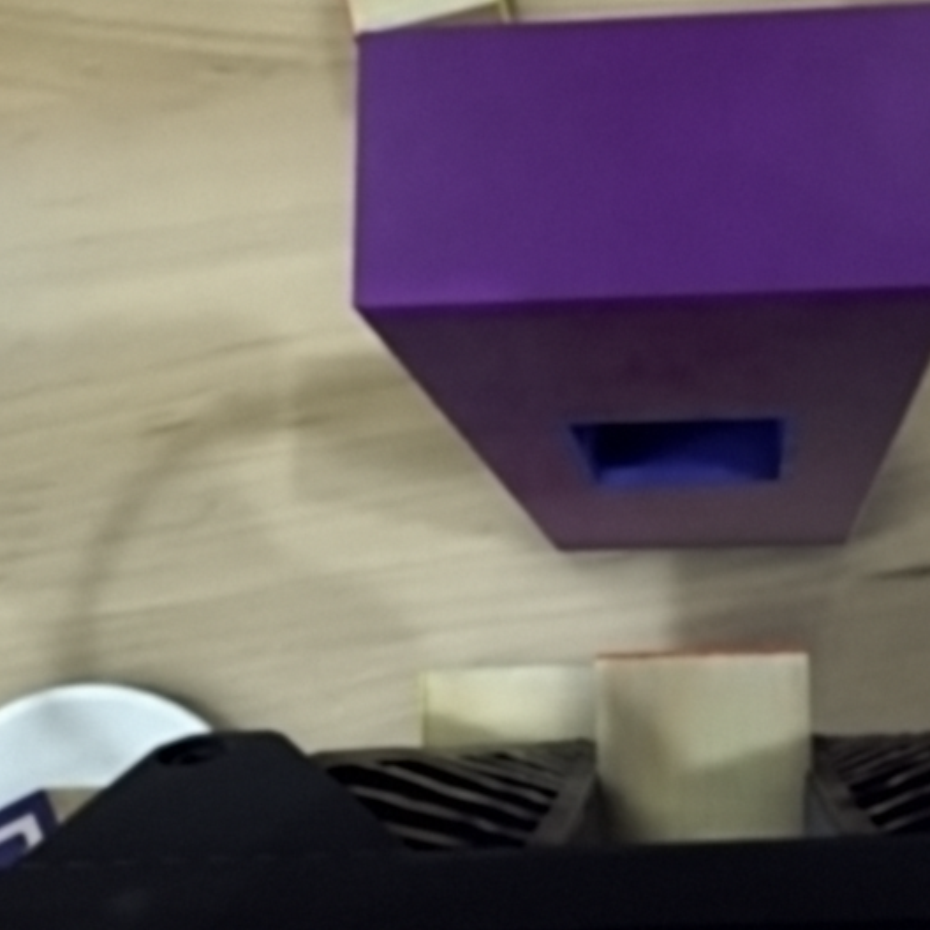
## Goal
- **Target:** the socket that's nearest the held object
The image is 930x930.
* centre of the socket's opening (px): [683, 455]
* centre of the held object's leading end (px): [701, 659]
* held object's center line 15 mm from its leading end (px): [704, 759]
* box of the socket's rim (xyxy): [567, 417, 787, 485]
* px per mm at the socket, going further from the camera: 2.1
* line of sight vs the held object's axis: 85 deg
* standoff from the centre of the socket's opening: 30.7 mm
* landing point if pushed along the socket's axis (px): [698, 461]
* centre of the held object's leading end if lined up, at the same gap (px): [685, 657]
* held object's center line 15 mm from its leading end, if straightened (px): [702, 760]
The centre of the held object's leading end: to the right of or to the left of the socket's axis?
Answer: right
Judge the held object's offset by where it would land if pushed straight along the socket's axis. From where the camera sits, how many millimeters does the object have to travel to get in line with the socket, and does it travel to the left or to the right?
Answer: 2.3 mm, to the left
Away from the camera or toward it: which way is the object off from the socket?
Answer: away
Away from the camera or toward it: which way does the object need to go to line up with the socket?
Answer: toward
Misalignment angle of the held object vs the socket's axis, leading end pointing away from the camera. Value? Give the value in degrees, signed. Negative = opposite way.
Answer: -1
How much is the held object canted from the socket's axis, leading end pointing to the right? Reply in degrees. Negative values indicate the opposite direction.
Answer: -1
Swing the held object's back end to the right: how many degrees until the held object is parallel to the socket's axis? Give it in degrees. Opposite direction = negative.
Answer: -1
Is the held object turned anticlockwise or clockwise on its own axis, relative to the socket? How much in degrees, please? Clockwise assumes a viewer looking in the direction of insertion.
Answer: clockwise, 2 deg
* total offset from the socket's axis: 4.0 mm
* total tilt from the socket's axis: 2 deg
